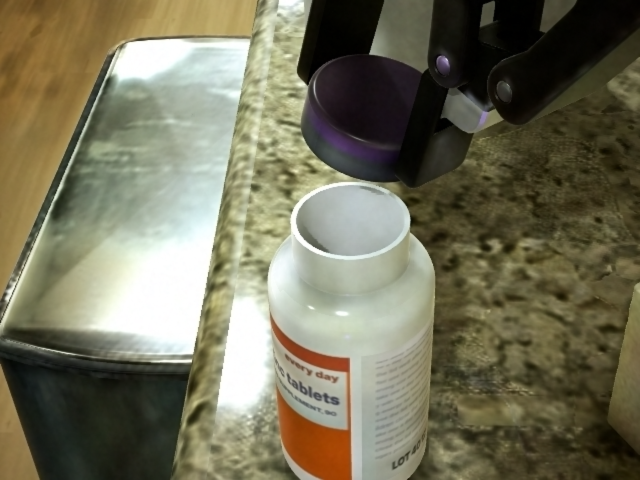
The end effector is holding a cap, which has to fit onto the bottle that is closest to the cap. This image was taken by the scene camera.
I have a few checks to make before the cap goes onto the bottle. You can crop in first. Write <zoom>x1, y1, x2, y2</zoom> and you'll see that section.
<zoom>200, 50, 470, 320</zoom>
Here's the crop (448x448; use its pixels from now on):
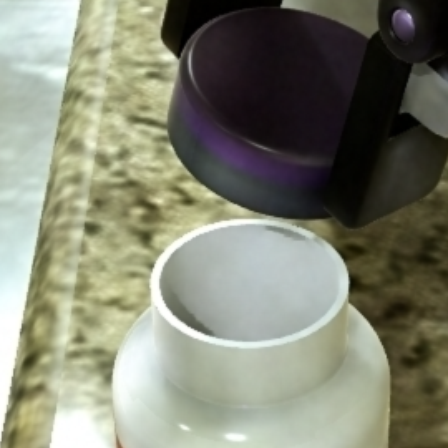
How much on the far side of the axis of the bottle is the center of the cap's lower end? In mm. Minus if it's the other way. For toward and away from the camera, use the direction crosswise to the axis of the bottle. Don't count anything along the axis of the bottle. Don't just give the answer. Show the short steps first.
Lower end at (281, 140), bottle at (249, 280)
Gap along the axis ≈ 19.7 mm
Pushed straight on, it lands at (280, 230)
Its miss has a component of 49.5 px to the far side
Scale that way ≈ 3.67 px/mm
Offset = 49.5 / 3.67 = 13.5 mm
=> 13.5
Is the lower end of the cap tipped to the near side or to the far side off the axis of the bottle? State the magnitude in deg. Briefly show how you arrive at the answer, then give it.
If it were straight, the cap would be seen about 54° from end-on
It's seen about 50° from end-on
Its upper end leans 54 - 50 = 4° to the near side, so its lower end points to the far side
=> Far side, 4°
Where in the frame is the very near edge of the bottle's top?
(249, 348)
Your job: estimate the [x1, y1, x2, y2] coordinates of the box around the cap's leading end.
[166, 65, 394, 221]
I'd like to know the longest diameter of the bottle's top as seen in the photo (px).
198 px
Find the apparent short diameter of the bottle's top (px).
129 px
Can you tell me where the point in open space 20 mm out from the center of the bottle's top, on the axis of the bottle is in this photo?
(248, 187)
